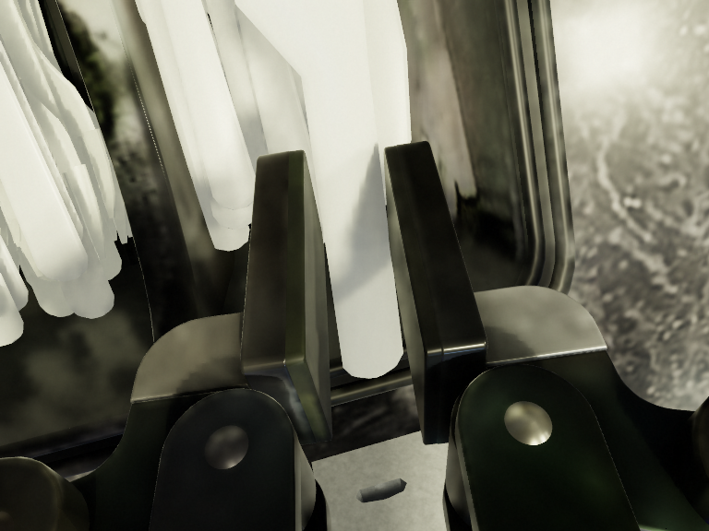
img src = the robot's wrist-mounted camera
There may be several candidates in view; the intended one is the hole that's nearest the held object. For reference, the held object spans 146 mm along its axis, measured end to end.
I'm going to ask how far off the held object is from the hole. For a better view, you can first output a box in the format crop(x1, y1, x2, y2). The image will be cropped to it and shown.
crop(230, 101, 660, 531)
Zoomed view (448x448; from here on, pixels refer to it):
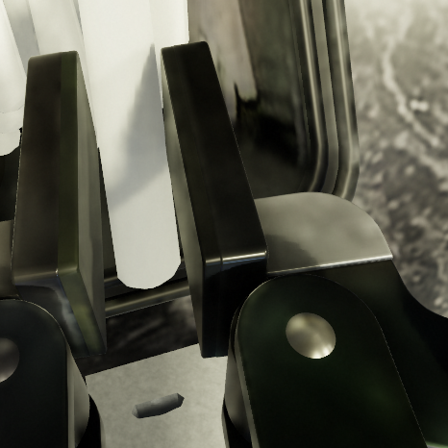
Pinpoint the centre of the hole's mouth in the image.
(158, 407)
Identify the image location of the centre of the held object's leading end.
(152, 284)
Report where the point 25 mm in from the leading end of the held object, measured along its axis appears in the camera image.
(138, 203)
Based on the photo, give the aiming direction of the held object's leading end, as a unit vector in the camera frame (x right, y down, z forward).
[0.13, 0.72, 0.68]
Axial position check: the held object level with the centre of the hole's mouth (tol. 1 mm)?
no
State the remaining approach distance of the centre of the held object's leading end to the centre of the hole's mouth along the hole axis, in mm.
66 mm
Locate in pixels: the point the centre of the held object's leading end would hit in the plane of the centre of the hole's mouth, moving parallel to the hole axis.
(171, 387)
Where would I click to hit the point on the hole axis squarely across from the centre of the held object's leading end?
(132, 310)
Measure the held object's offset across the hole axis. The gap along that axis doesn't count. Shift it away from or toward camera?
Toward
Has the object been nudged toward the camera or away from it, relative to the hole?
Away from it
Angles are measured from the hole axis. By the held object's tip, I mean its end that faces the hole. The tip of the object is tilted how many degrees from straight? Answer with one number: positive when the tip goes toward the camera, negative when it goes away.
+7.8°
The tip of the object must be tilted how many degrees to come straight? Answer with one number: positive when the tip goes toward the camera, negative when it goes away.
-7.8°
